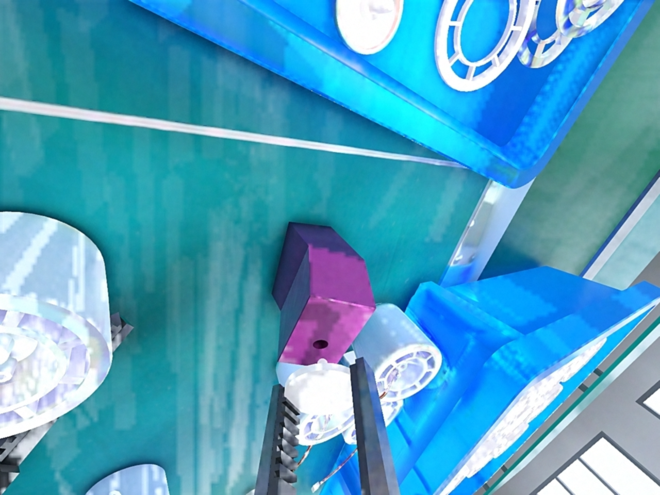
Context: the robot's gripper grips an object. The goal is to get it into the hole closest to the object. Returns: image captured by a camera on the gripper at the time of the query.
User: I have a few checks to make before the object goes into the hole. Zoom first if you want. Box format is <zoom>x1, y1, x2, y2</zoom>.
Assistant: <zoom>260, 320, 370, 430</zoom>
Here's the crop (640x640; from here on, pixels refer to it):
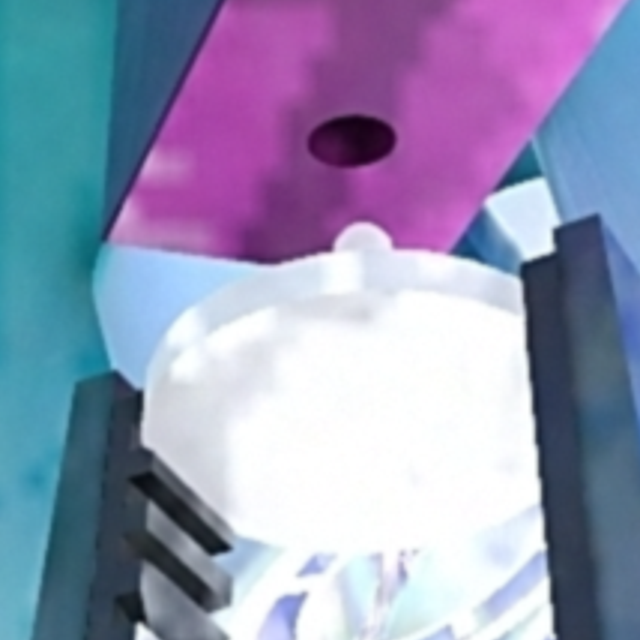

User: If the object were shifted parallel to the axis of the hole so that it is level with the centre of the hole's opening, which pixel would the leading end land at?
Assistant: (356, 128)

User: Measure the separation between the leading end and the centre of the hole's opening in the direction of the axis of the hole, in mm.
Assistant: 9.7 mm

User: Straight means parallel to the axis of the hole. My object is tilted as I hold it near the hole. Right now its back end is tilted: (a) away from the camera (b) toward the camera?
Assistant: b

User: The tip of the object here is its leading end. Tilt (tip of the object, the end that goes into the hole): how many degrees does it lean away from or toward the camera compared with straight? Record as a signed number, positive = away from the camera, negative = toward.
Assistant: 6°

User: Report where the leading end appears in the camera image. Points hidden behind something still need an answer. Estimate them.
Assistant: (362, 235)

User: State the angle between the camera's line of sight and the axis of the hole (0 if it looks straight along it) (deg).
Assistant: 57 deg

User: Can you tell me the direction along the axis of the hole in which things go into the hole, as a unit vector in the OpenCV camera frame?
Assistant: [-0.07, -0.63, 0.78]

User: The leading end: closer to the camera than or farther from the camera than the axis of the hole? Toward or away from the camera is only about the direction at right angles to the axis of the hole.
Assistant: closer

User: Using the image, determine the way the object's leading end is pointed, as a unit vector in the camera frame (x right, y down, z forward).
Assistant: [-0.05, -0.54, 0.84]

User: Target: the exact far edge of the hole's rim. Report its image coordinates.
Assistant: (353, 167)

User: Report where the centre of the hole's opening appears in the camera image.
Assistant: (351, 141)

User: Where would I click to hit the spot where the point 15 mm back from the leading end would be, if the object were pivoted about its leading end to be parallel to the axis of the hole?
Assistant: (373, 427)

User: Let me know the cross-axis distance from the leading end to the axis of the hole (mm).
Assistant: 2.0 mm
